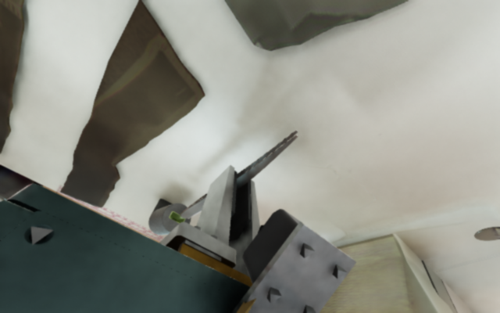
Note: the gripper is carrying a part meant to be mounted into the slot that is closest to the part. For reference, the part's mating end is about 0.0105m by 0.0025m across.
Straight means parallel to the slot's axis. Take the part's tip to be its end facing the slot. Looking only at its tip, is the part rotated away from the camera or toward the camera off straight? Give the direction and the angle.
Toward the camera, 5°
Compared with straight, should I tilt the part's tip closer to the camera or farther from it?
Farther from the camera.
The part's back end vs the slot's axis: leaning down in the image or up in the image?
Up
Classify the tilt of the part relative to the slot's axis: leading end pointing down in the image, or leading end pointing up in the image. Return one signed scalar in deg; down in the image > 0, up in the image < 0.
12
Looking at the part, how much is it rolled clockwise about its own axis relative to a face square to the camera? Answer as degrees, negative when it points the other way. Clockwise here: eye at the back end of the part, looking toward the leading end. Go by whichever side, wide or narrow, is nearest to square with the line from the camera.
-30
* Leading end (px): (182,217)
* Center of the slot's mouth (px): (177,217)
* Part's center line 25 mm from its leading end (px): (194,208)
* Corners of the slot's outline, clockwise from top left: (172,211), (185,218), (181,224), (169,217)
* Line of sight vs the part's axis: 31°
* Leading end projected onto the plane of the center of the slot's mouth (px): (177,218)
